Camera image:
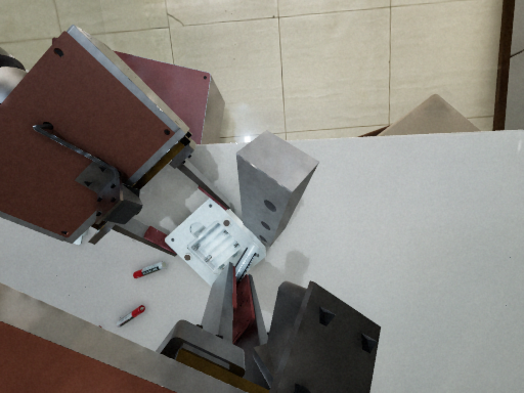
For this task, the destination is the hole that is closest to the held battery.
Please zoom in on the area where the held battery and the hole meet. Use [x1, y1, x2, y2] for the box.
[210, 200, 320, 310]
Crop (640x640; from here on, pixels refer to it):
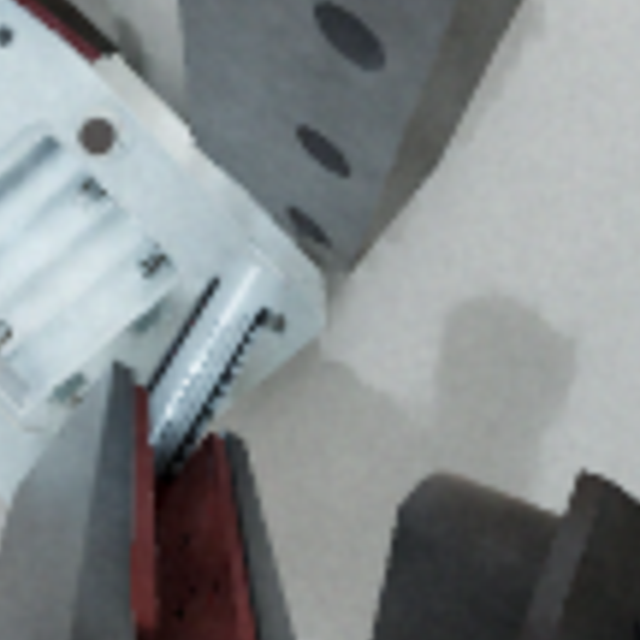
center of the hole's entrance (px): [323, 152]
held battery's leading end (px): [261, 263]
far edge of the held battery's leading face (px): [259, 263]
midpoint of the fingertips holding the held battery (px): [131, 470]
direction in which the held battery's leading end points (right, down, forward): [0.52, -0.80, 0.31]
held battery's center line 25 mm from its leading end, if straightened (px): [135, 408]
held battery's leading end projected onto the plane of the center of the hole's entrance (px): [349, 162]
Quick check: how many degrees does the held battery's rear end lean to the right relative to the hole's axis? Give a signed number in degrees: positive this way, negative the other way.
10
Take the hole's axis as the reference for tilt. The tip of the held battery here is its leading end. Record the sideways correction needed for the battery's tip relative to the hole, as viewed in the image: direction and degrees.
Right, 10°
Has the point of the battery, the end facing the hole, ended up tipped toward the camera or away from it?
Toward the camera
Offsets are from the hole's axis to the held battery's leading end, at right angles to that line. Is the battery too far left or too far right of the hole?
right
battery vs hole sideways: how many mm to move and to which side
4 mm, left
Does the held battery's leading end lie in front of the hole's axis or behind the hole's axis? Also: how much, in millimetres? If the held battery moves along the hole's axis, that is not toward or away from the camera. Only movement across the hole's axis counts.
Unclear from this view: probably between 15 mm in front and 3 mm in front. I'd look again from closer, or from another side.
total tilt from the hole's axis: 13°
